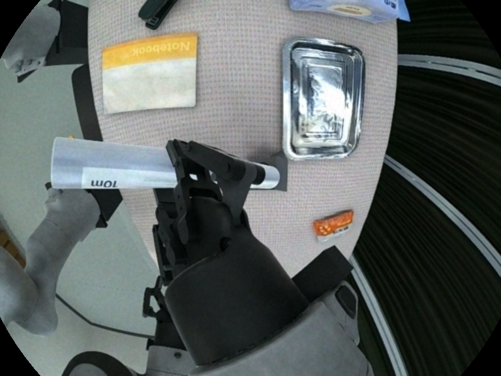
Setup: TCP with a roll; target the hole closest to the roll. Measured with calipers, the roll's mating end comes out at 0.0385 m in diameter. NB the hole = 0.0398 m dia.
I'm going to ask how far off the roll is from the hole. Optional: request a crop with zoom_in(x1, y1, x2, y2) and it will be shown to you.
zoom_in(220, 130, 320, 230)
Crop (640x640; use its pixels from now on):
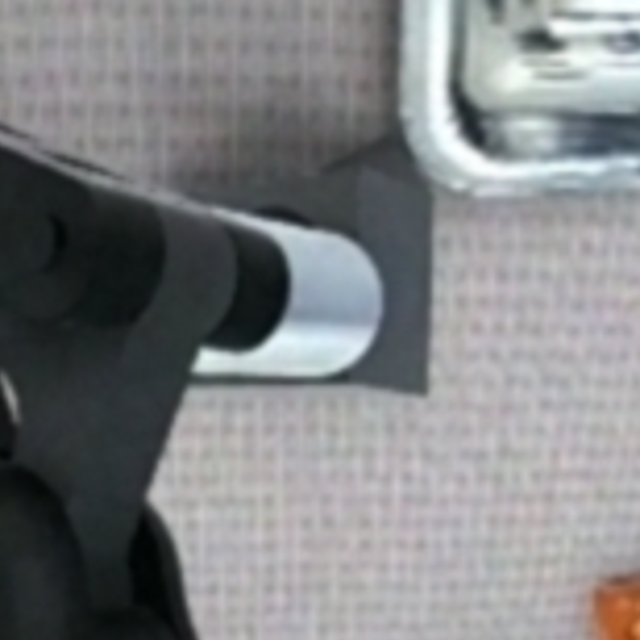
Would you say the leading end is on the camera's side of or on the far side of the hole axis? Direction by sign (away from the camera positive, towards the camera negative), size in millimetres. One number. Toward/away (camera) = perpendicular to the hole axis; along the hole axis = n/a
-24.9
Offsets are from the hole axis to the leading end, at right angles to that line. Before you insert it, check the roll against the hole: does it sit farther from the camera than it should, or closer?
Closer
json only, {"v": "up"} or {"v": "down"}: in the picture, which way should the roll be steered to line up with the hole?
{"v": "up"}
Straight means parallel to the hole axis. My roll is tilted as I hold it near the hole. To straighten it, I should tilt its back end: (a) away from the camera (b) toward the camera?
a
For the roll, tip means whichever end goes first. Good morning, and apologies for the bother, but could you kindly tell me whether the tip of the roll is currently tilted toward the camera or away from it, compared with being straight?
Away
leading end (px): (321, 304)
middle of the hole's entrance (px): (266, 274)
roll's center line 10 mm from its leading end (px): (302, 302)
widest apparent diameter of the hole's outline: 139 px
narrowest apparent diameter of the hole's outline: 104 px
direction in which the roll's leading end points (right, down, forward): [0.59, 0.00, 0.81]
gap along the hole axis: 3.3 mm
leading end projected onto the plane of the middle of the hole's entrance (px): (329, 305)
